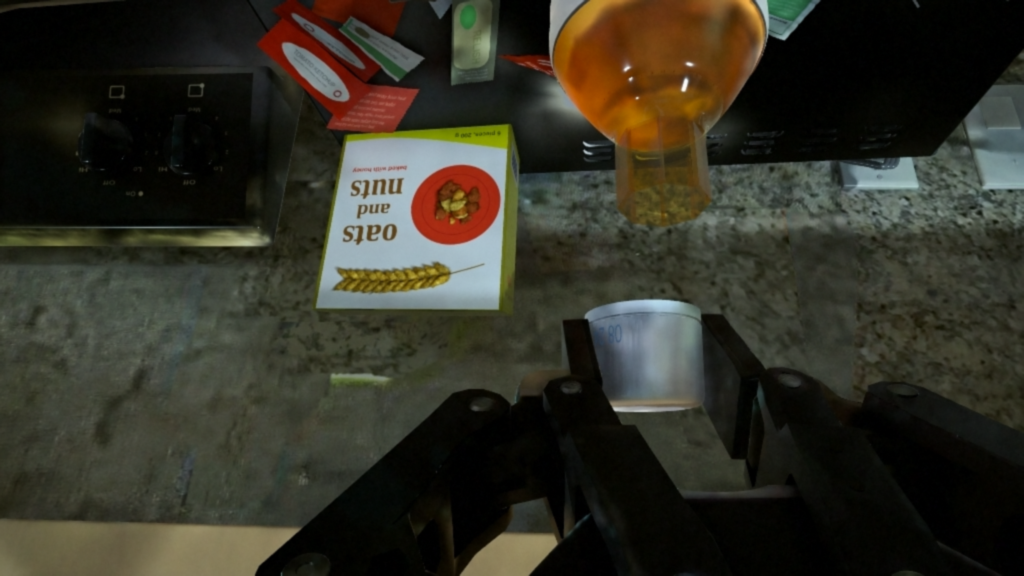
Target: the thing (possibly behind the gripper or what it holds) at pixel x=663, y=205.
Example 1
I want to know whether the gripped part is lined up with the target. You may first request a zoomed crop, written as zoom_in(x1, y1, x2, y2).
zoom_in(480, 130, 820, 470)
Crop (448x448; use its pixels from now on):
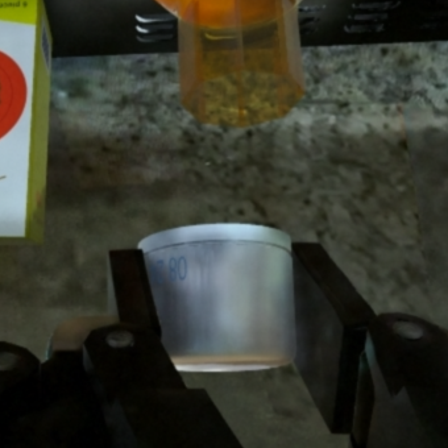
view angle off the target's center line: 60°
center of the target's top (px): (241, 99)
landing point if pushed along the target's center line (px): (205, 116)

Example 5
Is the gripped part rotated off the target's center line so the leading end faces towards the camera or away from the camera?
towards

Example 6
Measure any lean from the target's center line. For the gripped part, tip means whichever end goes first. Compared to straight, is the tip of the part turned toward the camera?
Yes
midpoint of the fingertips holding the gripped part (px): (206, 290)
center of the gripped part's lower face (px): (212, 244)
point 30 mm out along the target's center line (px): (252, 231)

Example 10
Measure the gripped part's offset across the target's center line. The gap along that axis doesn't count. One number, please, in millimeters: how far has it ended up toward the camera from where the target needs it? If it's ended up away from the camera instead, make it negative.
-6 mm

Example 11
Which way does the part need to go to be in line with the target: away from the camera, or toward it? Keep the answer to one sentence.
It needs to go toward the camera.

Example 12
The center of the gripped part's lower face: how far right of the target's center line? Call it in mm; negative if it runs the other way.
-8

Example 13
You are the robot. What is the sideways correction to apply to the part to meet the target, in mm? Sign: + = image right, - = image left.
+8 mm
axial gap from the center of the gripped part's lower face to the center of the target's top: 30 mm
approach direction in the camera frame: [0.03, -0.92, 0.39]
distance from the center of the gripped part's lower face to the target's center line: 10 mm
